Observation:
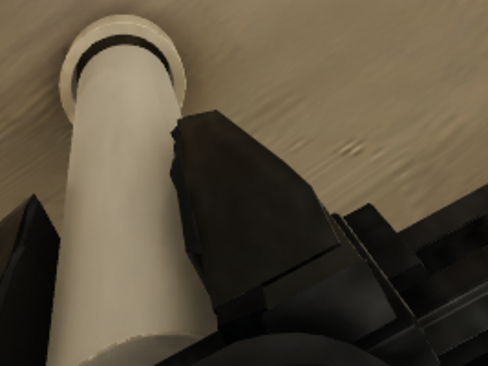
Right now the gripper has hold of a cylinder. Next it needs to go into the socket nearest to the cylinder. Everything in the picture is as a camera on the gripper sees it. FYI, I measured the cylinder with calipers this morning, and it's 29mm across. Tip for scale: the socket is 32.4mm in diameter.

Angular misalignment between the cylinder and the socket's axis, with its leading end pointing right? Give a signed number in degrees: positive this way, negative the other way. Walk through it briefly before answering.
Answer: Leading end at (124, 88)
50 mm back along its center line: (135, 201)
If it were straight, that would be at (125, 172)
The difference has a component of 10.6 px right
At about 4.88 px/mm, that's 10.6 / 4.88 = 2.2 mm
Its back end leans asin(2.2 / 50) = 3° that way, so its leading end points left
Answer: -3
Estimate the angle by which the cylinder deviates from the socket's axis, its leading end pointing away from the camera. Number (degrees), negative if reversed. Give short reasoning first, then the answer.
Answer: If it were straight, the cylinder would be seen about 19° from end-on
It's seen about 26° from end-on
Its back end leans 26 - 19 = 7° farther from the camera, so its leading end points closer to the camera
Answer: -7
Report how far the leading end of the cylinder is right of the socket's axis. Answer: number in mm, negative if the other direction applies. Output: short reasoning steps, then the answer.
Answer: Leading end at (124, 88), socket at (122, 85)
Gap along the axis ≈ 3.4 mm
Pushed straight in, it lands at (124, 85)
Its miss has a component of 1.7 px right
Scale that way ≈ 3.11 px/mm
Offset = 1.7 / 3.11 = 0.5 mm
Answer: 0.5
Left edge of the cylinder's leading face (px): (77, 90)
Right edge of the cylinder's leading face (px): (170, 87)
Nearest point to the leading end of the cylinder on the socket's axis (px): (122, 89)
